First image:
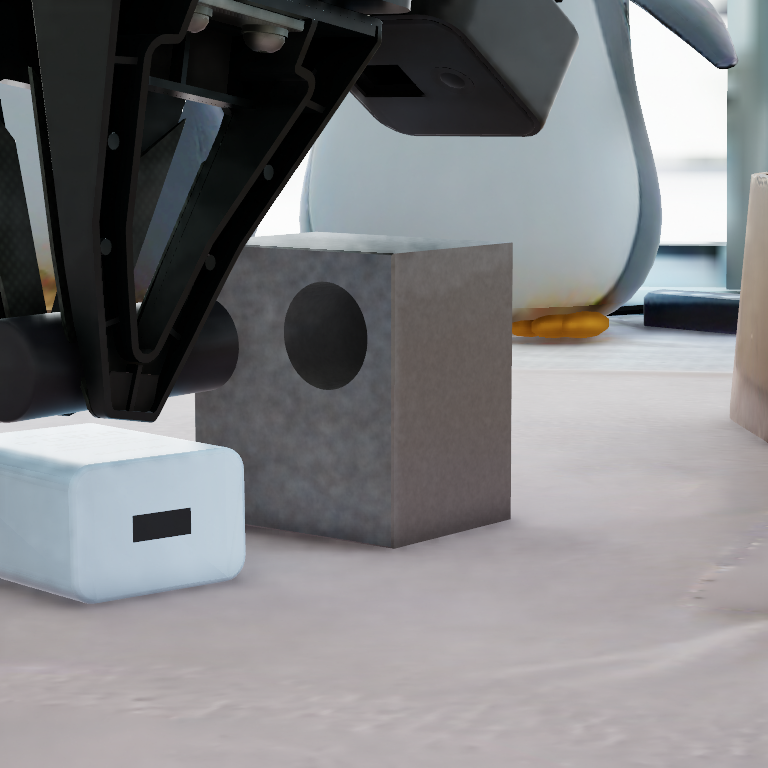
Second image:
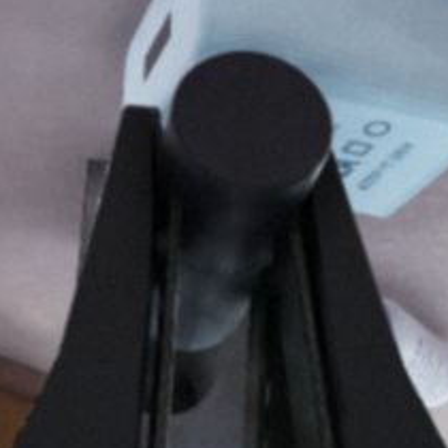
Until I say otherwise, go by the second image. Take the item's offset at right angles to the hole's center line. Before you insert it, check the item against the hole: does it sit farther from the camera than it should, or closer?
Closer
